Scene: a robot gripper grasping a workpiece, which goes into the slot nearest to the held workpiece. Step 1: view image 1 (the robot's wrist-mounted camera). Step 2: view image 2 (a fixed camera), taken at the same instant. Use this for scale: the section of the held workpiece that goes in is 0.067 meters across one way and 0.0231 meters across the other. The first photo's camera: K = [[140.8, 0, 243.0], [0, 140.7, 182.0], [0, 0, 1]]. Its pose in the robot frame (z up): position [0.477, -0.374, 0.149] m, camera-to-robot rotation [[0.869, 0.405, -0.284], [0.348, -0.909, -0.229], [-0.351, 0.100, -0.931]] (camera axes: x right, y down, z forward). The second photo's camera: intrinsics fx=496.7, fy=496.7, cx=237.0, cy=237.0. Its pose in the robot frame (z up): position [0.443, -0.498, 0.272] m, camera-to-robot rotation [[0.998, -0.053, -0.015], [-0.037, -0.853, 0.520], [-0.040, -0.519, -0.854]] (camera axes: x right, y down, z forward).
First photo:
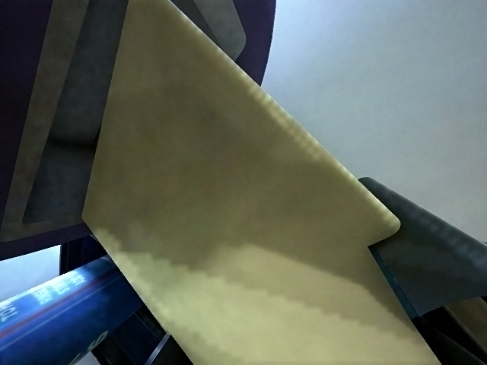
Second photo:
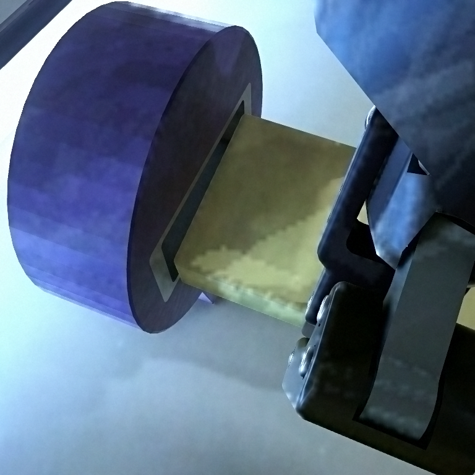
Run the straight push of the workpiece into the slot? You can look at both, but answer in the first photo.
No. Swing the workpiece's back end 3.0° left and 2.4° toward the camera, pivoting on its leading end. Twist it 7.8° clockwise, as seen from its back end. Shift the workpiece 2.1 mm left and 3.0 mm toward the camera. Then guide it straight in.
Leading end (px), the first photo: (141, 144)
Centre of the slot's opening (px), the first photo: (128, 138)
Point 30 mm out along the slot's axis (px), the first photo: (187, 219)
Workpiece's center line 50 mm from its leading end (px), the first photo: (248, 269)
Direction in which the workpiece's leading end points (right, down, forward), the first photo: [-0.68, -0.73, 0.10]
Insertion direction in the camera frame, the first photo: [-0.65, -0.74, 0.16]
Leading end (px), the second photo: (211, 195)
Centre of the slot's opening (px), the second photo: (209, 188)
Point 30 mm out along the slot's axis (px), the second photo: (284, 211)
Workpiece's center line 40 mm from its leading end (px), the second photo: (310, 230)
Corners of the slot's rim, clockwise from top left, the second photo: (243, 97), (245, 146), (173, 284), (160, 245)
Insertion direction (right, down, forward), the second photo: [-0.92, -0.31, 0.23]
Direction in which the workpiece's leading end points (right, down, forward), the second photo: [-0.93, -0.33, 0.17]
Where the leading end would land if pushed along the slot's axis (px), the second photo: (209, 195)
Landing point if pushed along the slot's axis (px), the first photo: (140, 142)
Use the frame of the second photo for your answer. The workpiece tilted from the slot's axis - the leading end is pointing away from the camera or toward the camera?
Toward
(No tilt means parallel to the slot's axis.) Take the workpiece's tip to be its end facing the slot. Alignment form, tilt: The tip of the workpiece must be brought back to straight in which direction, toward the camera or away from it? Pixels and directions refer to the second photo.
The tip must be brought back 3.5° away from the camera.
